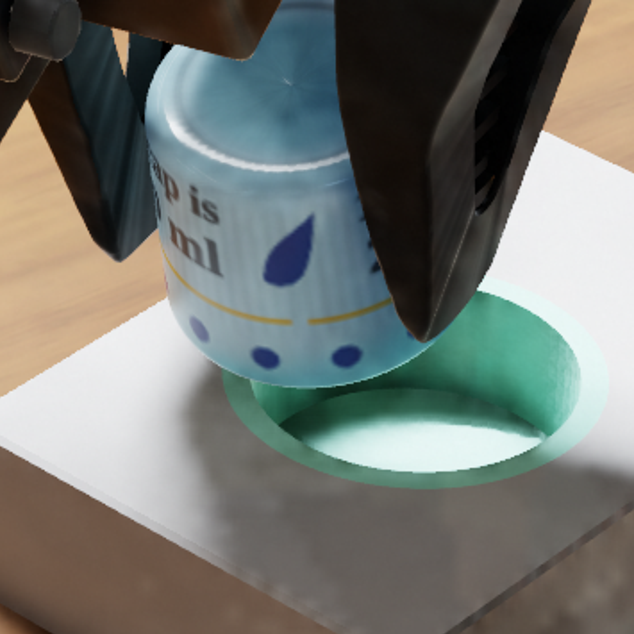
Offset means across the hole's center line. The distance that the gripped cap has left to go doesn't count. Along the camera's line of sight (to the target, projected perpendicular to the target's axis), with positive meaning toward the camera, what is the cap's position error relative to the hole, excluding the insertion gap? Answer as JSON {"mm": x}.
{"mm": -1}

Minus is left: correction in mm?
11 mm

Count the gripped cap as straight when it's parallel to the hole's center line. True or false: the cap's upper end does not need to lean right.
false

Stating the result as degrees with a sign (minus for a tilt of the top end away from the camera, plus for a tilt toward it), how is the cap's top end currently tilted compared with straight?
+13°
